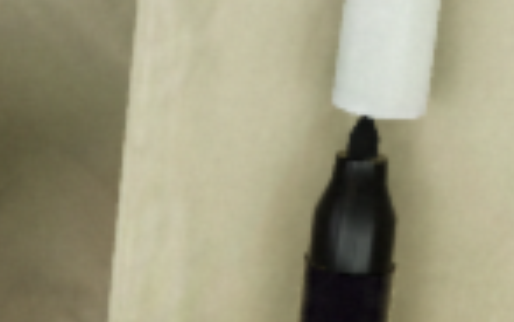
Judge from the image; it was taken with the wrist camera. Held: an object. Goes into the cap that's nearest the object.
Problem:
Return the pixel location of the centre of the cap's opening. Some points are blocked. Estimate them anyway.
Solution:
(379,105)
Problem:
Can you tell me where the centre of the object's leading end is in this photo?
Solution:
(366,115)
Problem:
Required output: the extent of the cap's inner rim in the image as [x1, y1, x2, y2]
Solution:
[333, 93, 424, 118]
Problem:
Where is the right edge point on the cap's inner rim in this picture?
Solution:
(424,111)
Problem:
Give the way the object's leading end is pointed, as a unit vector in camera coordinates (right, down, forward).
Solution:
[0.10, -0.97, -0.22]
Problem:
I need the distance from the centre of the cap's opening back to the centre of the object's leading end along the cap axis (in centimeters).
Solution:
0.14 cm
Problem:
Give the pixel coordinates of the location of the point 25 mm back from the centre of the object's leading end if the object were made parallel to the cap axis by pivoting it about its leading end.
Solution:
(347,266)
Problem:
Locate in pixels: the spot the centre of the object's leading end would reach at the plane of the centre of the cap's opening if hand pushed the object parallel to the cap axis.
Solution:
(367,106)
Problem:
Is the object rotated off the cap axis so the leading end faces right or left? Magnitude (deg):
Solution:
left, 1 deg
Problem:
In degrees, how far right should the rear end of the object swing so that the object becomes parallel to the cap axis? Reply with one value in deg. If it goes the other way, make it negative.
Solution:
-1
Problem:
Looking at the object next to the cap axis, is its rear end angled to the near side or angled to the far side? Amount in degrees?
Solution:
near side, 4 deg
